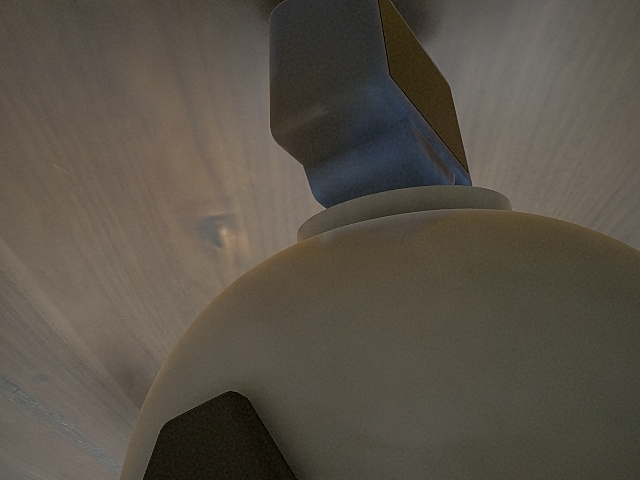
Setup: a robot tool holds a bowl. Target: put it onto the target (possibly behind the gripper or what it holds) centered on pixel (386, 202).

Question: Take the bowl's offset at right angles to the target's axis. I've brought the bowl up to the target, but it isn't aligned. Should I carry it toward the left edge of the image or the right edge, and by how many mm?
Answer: The left edge, 3.2 mm
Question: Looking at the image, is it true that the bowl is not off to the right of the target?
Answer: No
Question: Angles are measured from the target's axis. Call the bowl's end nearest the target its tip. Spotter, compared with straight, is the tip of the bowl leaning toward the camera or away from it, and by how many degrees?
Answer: Toward the camera, 15°
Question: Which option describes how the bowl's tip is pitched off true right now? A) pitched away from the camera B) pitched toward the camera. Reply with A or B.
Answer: B
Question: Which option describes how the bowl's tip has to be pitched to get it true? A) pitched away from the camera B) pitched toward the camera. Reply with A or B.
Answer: A
